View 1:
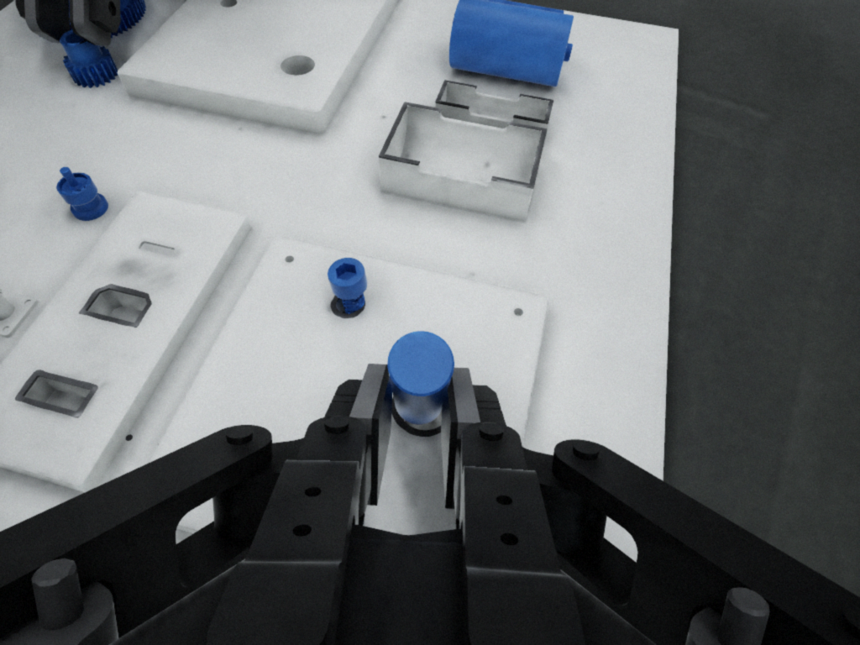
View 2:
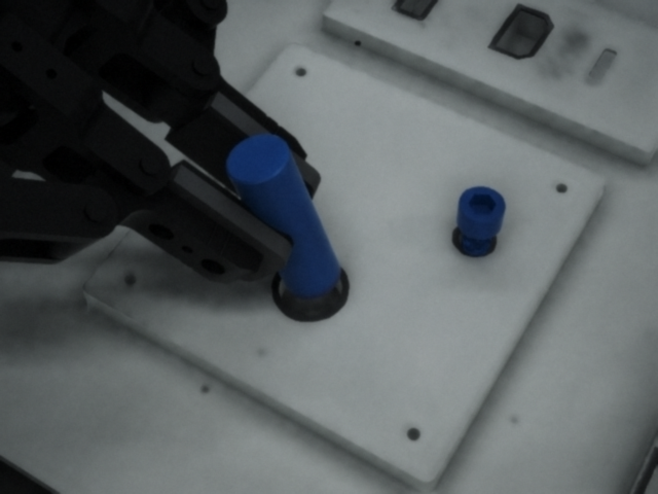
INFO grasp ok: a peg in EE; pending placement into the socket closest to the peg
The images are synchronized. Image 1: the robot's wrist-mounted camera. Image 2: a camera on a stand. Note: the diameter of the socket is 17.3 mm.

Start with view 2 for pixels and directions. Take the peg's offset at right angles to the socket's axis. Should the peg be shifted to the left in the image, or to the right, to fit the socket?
It should be shifted to the left.
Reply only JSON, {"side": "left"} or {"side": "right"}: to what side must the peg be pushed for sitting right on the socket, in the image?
{"side": "left"}
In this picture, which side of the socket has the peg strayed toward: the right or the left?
It has strayed toward the right.
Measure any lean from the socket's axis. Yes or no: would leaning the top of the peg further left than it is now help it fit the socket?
no
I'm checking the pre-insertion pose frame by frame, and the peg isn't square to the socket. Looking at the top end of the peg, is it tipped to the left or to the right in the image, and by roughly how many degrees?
To the left, about 13.8°
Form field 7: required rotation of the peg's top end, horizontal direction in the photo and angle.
Right, 13.8°
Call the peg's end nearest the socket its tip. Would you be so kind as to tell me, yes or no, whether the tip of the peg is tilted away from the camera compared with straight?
No
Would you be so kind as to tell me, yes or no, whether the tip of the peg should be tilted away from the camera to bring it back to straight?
Yes
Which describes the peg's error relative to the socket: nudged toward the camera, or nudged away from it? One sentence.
It's nudged away from the camera.
